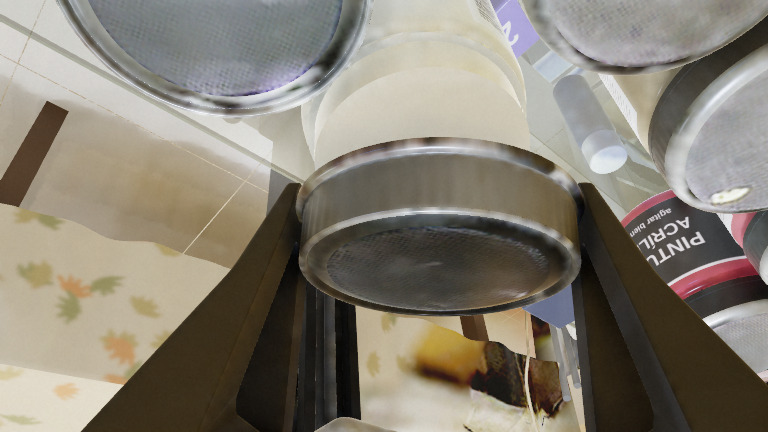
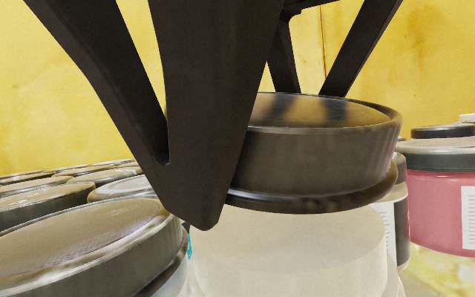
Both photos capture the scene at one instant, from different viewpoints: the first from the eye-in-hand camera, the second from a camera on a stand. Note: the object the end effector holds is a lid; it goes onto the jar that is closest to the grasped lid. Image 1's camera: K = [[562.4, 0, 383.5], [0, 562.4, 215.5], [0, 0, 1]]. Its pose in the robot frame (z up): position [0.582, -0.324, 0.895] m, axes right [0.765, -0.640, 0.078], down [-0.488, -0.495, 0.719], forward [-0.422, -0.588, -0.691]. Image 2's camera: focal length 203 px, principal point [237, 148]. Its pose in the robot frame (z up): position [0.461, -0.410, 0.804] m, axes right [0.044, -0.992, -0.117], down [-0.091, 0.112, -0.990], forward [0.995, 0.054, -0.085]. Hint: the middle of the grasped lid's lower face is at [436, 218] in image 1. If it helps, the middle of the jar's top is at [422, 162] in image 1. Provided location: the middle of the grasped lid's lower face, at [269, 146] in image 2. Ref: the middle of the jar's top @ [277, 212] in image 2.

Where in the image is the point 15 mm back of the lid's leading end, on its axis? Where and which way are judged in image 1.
[436, 273]
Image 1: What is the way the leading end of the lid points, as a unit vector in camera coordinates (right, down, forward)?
[0.04, -0.89, 0.46]
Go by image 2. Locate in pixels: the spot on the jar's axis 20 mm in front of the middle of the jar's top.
[271, 155]
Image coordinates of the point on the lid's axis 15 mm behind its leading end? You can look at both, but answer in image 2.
[273, 102]
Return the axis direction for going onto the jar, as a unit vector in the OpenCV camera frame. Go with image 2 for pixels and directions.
[0.12, 0.99, 0.09]
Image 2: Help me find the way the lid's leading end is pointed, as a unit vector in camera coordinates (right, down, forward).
[-0.02, 0.93, 0.36]
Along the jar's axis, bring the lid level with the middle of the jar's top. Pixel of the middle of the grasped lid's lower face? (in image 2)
[276, 210]
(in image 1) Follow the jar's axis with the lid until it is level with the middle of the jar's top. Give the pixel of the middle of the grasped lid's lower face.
[424, 159]
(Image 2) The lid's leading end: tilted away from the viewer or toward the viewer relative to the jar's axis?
away
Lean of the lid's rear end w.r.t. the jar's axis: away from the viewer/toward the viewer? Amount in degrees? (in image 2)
toward, 15 degrees
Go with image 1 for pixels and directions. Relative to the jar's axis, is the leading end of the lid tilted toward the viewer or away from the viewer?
toward
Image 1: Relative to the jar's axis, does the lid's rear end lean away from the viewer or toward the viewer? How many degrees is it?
away, 15 degrees
